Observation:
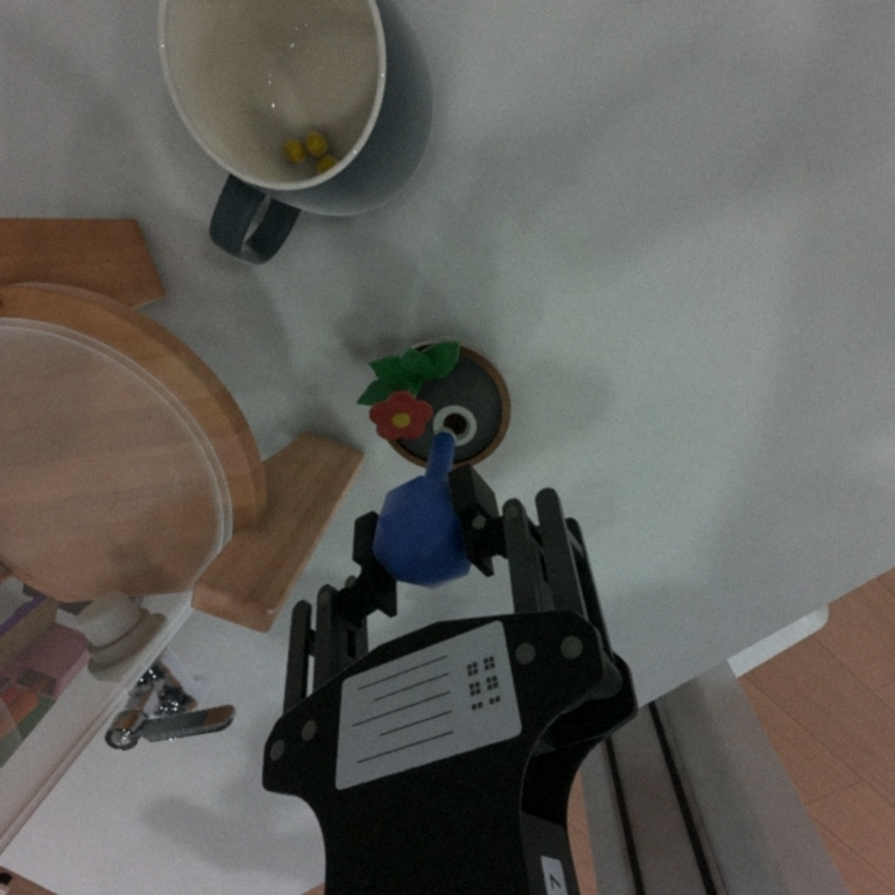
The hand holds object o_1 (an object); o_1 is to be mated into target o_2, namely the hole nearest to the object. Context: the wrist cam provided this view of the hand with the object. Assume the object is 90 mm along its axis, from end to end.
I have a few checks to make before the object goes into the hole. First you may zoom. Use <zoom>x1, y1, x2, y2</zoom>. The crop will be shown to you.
<zoom>390, 380, 510, 500</zoom>
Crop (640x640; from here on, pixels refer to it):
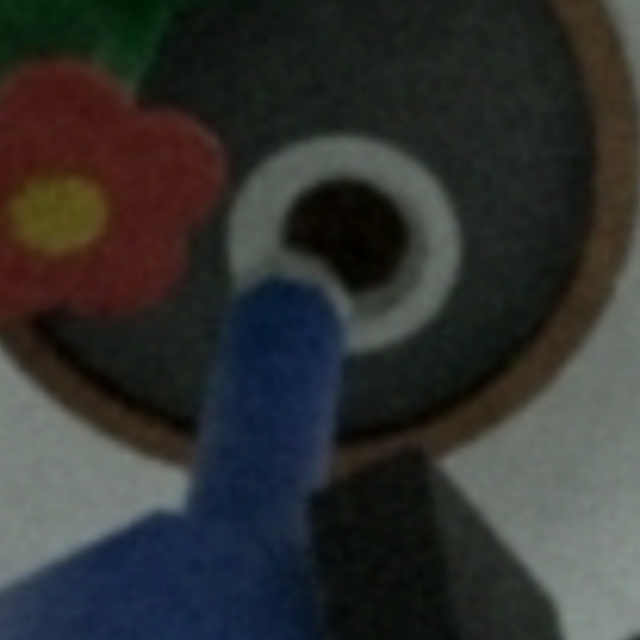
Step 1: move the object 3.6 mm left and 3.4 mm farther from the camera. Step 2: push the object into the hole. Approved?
Not yet. That move goes the wrong way. Swing the object's back end 3° closer to the camera, pivoting on its leading end. Shift the object 3.6 mm right and 3.4 mm farther from the camera. Then slide it straight in.
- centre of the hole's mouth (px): (343, 245)
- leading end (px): (290, 296)
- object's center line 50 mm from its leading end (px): (233, 605)
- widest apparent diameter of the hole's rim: 158 px
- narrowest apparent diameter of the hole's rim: 145 px
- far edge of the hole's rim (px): (326, 317)
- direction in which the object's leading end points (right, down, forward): [0.08, -0.45, 0.89]
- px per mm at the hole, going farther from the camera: 9.7
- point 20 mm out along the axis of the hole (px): (324, 329)
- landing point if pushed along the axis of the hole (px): (314, 204)
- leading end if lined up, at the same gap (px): (322, 340)
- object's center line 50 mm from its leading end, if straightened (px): (220, 574)
